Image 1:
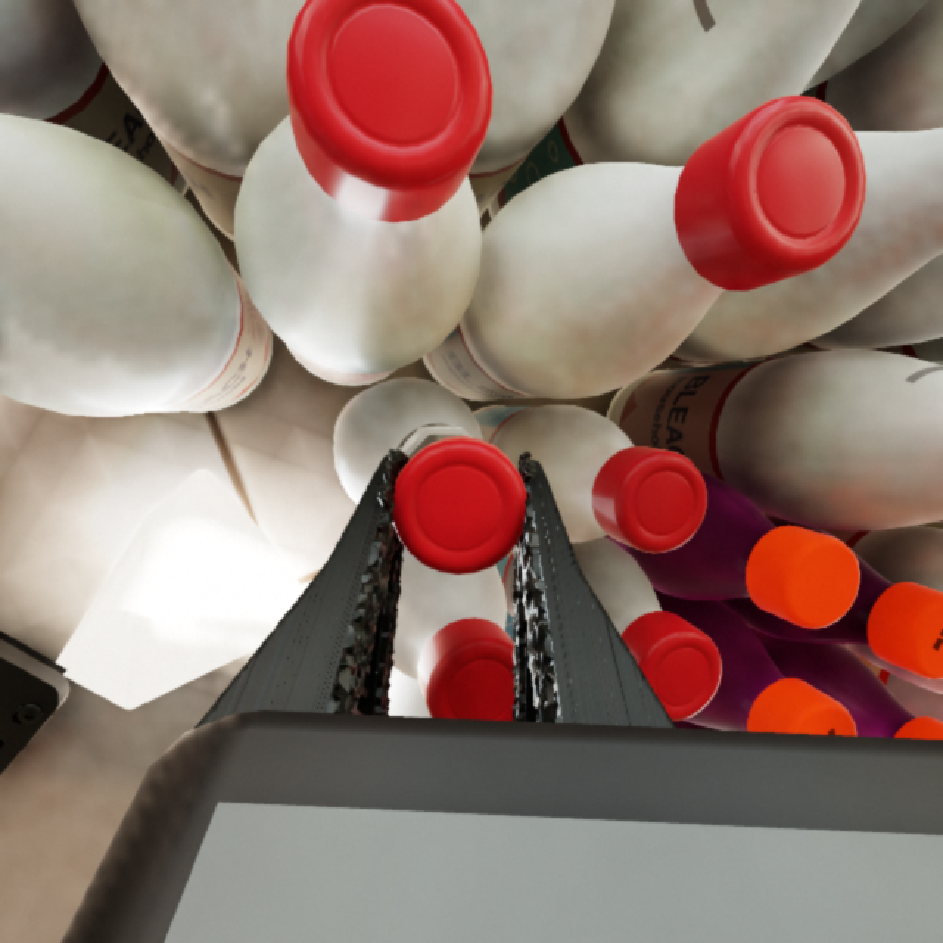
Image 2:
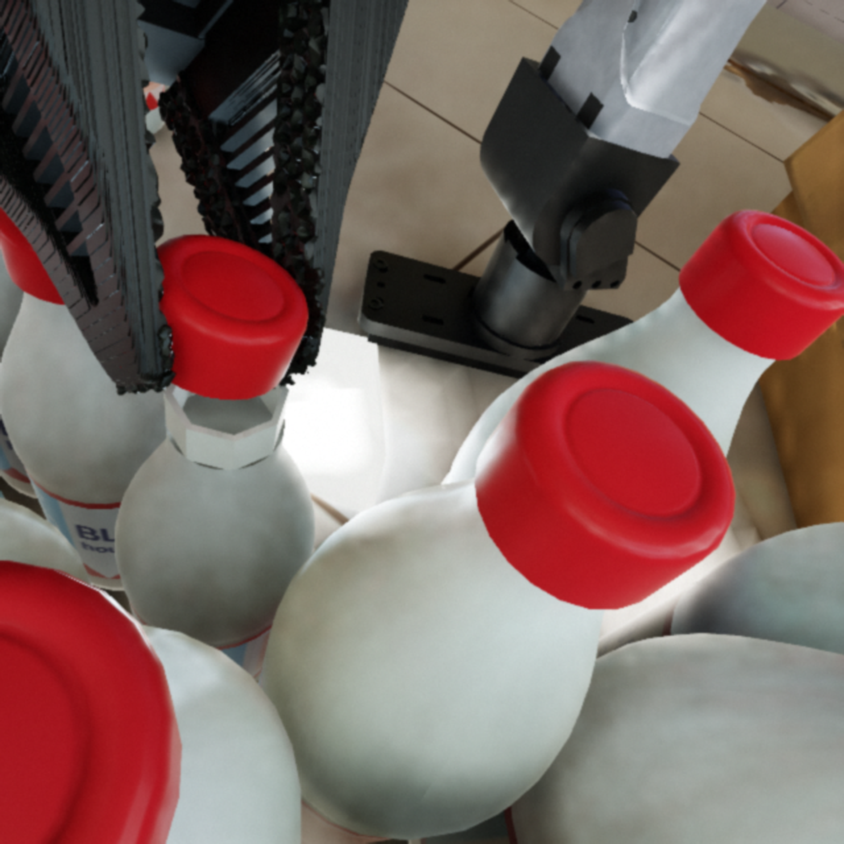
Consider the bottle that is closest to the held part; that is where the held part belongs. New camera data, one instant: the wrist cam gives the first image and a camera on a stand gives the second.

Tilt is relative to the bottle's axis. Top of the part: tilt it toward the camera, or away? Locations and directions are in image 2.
Toward
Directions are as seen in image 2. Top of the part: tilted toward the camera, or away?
Away
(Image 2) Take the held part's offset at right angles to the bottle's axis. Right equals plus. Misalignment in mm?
-3.5 mm
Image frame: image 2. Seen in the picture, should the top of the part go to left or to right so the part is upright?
left
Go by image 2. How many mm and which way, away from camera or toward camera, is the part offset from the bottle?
3.5 mm away from the camera.
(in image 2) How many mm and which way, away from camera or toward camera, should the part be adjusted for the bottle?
3.5 mm toward the camera.
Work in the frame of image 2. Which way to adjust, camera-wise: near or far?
Near.
